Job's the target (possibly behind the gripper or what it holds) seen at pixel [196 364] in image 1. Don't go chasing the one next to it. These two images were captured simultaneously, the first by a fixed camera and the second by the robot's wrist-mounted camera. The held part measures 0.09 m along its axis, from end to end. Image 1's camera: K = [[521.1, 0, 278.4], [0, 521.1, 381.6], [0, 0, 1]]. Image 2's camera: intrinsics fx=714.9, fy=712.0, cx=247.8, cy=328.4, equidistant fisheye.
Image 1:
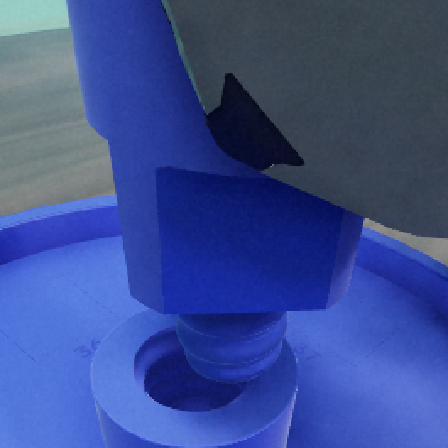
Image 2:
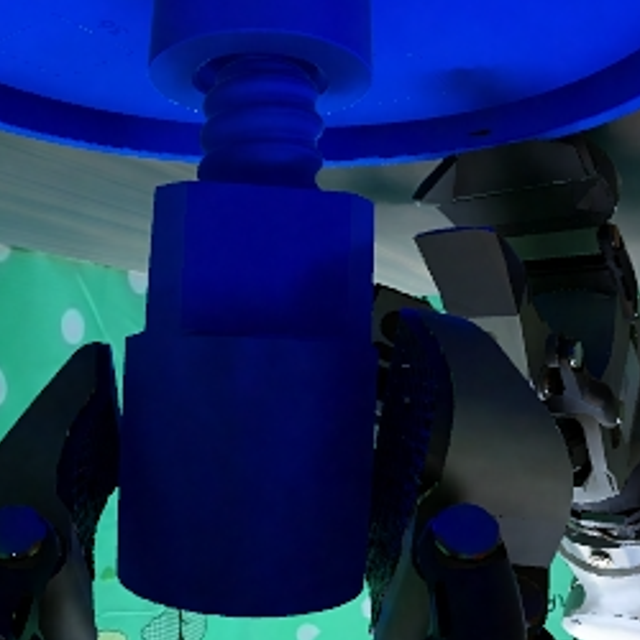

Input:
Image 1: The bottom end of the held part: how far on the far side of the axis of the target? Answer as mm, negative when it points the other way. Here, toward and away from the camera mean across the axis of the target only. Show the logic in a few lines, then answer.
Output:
Image 1: leading end at (229, 357), target at (196, 364)
Image 2: leading end at (264, 75), target at (261, 82)
Let g be the gap along the axis, d the offset away from image 1's camera, and s the offset to the right in image 1
s ≈ 6.9 mm
In image 1 it looks 1.5 mm out along the axis: 0.7 g + 0.71 d - 0.03 s = 1.5
In image 2 it looks -1.3 mm out along the axis: 0.91 g - 0.08 d - 0.4 s = -1.3
Solving: g = 1.7 mm, d = 0.8 mm
So: 0.8
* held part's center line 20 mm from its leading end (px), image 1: (231, 278)
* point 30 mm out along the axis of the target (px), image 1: (193, 240)
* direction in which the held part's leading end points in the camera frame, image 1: [-0.09, 0.69, 0.72]
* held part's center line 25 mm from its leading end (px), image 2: (258, 205)
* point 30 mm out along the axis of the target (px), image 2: (256, 232)
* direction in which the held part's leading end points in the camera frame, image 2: [0.05, -1.00, 0.07]
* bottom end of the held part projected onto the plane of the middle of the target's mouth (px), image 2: (264, 67)
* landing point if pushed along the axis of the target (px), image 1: (228, 362)
